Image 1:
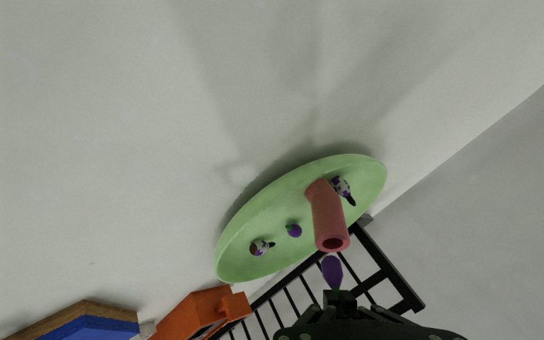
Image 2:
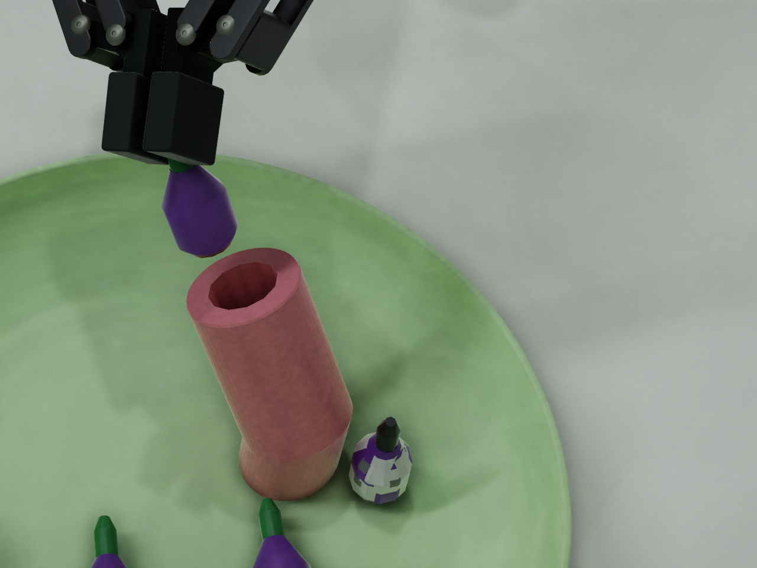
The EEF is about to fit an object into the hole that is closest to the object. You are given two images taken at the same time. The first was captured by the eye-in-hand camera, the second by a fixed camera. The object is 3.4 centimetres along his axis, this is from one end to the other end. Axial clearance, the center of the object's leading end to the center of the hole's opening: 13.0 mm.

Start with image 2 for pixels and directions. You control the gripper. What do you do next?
Tilt the object's back end 2° left, pivoting on its leading end. Move the object 3.3 mm right and 2.2 mm toward the camera. Then push it straight in.
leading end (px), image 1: (329, 258)
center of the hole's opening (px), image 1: (332, 243)
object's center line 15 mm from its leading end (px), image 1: (333, 277)
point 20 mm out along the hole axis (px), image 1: (336, 267)
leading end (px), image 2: (210, 244)
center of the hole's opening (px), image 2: (242, 285)
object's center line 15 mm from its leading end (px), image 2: (192, 193)
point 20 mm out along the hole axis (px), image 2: (216, 220)
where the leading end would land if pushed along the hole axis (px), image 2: (227, 285)
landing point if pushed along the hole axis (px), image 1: (327, 243)

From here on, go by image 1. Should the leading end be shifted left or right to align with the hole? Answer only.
right
